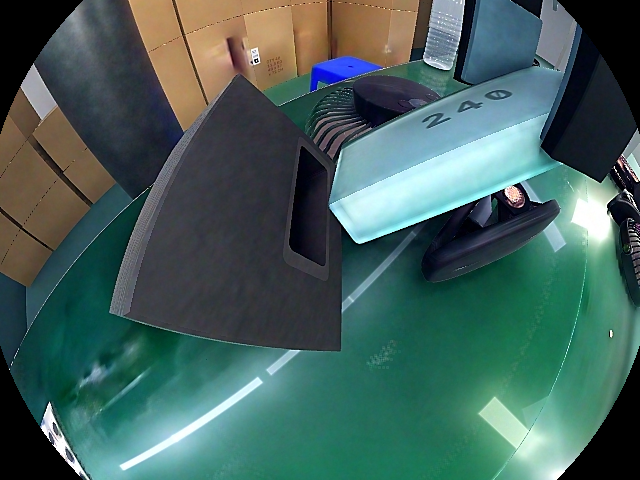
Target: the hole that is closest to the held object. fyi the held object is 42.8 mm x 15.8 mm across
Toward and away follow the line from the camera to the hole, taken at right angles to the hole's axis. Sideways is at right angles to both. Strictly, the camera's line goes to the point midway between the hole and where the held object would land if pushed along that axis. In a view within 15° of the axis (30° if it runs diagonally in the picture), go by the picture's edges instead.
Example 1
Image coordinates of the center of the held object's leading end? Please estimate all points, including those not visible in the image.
(346, 186)

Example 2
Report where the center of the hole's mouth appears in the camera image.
(312, 200)

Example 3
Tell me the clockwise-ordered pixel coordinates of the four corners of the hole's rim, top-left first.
(301, 144), (327, 170), (325, 268), (288, 248)

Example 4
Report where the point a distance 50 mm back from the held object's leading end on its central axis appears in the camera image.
(488, 124)

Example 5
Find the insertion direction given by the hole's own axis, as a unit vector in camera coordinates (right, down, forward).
[-0.80, 0.25, 0.54]

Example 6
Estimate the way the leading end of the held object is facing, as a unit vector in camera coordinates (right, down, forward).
[-0.81, 0.33, 0.48]

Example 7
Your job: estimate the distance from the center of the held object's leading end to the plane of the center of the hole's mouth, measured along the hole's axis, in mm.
14.1 mm

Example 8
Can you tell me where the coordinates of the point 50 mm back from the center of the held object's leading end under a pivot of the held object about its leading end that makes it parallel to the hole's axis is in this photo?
(495, 132)

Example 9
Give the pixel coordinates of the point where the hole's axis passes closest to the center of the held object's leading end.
(346, 185)

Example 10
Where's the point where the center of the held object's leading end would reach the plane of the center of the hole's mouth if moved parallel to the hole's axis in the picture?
(312, 201)

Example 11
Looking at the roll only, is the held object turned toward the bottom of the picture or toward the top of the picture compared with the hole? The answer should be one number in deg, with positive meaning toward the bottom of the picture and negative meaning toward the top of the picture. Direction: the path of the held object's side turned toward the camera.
-19

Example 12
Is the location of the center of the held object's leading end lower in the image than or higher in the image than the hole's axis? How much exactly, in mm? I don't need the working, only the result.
Lower, 0.3 mm

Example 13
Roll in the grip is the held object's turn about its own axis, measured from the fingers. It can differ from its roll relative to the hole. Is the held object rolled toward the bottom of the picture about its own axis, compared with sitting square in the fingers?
No

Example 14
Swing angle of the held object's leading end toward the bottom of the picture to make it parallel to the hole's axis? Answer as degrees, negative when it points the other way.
-3

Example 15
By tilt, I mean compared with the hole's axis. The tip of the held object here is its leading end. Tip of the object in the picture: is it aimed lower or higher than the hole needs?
lower

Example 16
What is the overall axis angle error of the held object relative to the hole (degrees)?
5°
